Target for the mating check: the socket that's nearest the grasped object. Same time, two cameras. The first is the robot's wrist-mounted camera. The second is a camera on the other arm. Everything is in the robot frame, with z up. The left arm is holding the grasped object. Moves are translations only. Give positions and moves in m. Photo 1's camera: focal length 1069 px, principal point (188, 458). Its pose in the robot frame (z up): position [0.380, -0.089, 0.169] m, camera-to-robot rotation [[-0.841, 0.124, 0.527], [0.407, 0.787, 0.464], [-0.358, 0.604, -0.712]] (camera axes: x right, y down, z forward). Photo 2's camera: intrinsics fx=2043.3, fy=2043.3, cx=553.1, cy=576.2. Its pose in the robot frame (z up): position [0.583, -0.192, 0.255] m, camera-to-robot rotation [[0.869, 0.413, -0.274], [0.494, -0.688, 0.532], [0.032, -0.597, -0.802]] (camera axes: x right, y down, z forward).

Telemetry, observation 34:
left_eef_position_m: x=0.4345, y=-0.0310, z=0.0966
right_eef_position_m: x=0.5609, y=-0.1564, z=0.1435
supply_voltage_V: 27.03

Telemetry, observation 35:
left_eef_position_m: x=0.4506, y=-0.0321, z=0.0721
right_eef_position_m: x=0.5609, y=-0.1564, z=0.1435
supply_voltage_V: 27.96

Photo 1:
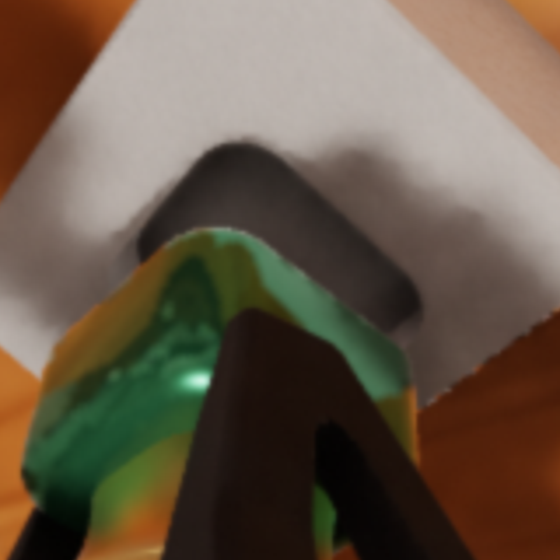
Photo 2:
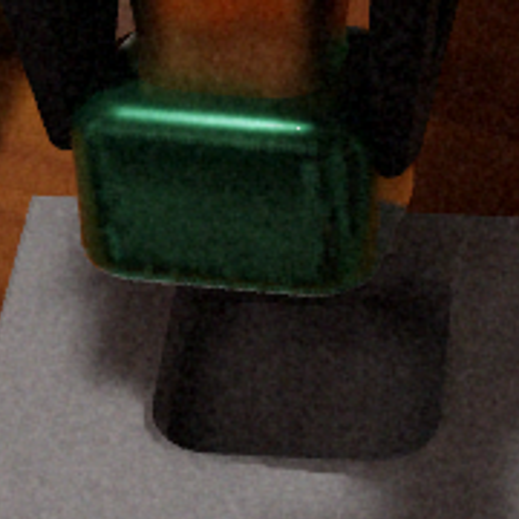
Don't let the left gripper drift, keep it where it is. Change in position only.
x=0.0000, y=0.0000, z=0.0000
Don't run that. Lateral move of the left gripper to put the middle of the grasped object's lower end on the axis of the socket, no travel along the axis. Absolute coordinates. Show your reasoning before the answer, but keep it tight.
Now at x=0.4506, y=-0.0321, z=0.0721
Move by x=0.0049, y=0.0027, z=0.0000
x: 0.4506 + 0.0049 = 0.4555
y: -0.0321 + 0.0027 = -0.0294
z: 0.0721 + 0.0000 = 0.0721
=> x=0.4555, y=-0.0294, z=0.0721
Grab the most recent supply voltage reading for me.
27.96 V
